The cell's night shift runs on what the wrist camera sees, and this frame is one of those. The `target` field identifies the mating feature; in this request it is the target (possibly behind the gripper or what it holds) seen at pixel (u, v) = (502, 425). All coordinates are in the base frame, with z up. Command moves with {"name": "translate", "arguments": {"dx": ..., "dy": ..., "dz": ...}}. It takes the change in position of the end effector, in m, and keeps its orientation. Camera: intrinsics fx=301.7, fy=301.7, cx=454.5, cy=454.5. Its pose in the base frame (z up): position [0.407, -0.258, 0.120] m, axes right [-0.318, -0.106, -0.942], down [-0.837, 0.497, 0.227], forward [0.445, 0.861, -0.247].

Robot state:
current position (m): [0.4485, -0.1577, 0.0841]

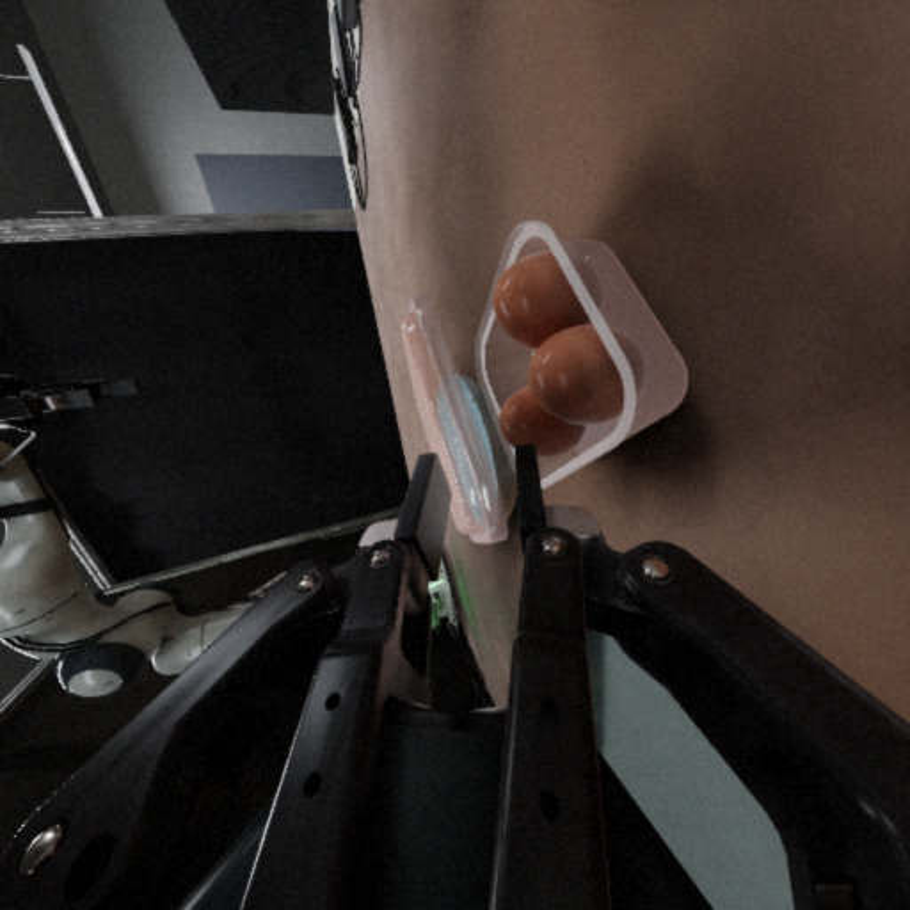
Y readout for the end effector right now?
-0.1577
